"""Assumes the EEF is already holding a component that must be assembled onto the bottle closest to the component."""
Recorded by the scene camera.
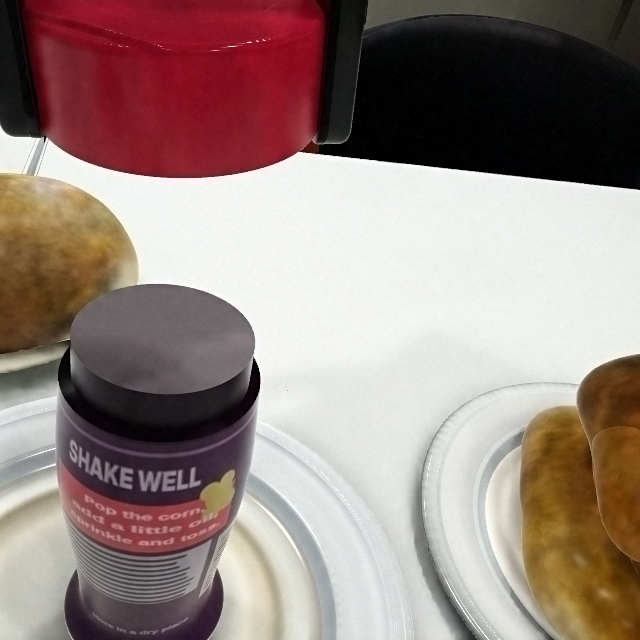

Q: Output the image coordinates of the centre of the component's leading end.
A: (183, 114)
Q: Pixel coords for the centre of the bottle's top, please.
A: (165, 333)
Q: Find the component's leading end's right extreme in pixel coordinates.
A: (317, 118)
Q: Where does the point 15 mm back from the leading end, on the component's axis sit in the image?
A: (179, 29)
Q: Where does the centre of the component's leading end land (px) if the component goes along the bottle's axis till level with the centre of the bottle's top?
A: (166, 348)
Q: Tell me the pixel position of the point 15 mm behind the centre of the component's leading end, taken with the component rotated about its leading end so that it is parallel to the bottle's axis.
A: (189, 29)
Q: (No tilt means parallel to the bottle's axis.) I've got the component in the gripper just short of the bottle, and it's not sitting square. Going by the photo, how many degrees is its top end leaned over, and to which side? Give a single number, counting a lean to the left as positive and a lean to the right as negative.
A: 6°
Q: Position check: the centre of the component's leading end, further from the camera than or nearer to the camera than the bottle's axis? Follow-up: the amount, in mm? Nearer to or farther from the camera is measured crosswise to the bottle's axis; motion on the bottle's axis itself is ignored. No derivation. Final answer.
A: nearer, 5.6 mm
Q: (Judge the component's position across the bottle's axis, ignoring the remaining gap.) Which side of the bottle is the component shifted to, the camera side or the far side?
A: The camera side, 5.6 mm.
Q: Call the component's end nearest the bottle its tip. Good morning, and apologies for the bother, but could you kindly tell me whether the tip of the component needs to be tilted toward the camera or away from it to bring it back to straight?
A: Toward
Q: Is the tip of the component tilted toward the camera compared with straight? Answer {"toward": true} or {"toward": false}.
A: {"toward": false}
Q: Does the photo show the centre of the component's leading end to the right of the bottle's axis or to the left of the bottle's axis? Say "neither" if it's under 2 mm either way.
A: neither
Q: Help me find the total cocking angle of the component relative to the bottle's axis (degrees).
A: 7°
